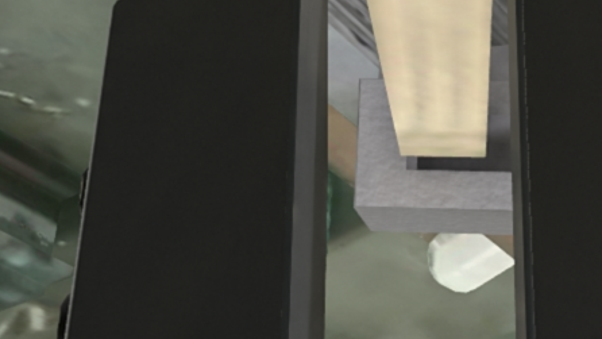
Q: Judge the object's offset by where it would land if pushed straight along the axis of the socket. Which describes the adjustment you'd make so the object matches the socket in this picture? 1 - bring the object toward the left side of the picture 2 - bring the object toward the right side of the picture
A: 2

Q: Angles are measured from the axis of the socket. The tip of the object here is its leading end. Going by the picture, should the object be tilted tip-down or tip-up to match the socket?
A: tip-up

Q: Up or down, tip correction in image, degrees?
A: Up 3°

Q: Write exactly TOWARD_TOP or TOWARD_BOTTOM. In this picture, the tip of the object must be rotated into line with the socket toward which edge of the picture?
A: TOWARD_TOP
